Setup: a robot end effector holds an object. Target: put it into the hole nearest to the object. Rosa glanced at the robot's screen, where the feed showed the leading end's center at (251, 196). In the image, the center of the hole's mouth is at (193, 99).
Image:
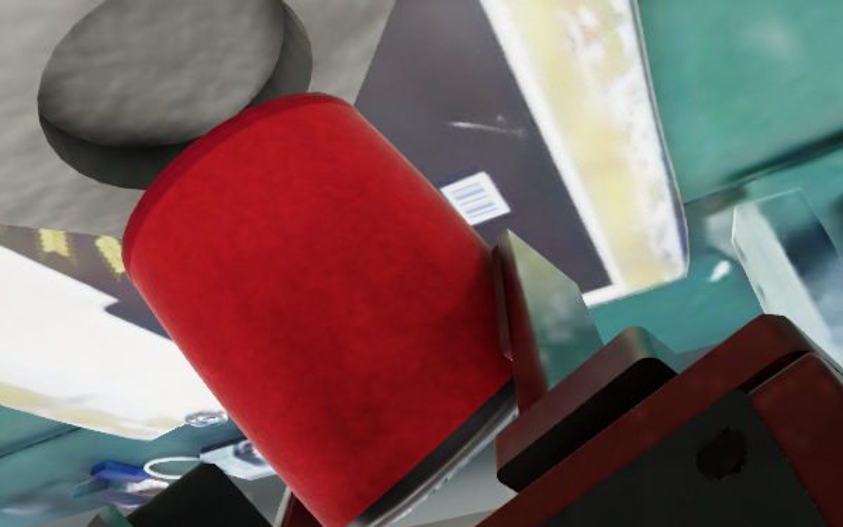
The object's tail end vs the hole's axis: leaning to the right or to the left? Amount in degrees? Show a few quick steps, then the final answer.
Leading end at (251, 196)
50 mm back along its center line: (368, 332)
If it were straight, that would be at (344, 345)
The difference has a component of 27.5 px to the right
At about 3.97 px/mm, that's 27.5 / 3.97 = 6.9 mm
Its tail end leans asin(6.9 / 50) = 8° that way, so its leading end points to the left
So: right, 8°
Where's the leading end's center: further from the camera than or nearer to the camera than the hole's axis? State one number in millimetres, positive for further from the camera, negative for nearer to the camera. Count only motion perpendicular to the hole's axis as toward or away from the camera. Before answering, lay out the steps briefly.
Leading end at (251, 196), hole at (193, 99)
Gap along the axis ≈ 38.8 mm
Pushed straight in, it lands at (190, 98)
Its miss has a component of 1.9 px nearer to the camera
Scale that way ≈ 2.55 px/mm
Offset = 1.9 / 2.55 = 0.7 mm
So: -0.7
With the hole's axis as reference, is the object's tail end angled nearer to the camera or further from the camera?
further
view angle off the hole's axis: 48°
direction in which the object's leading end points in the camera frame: [-0.66, -0.73, 0.15]
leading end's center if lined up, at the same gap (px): (254, 197)
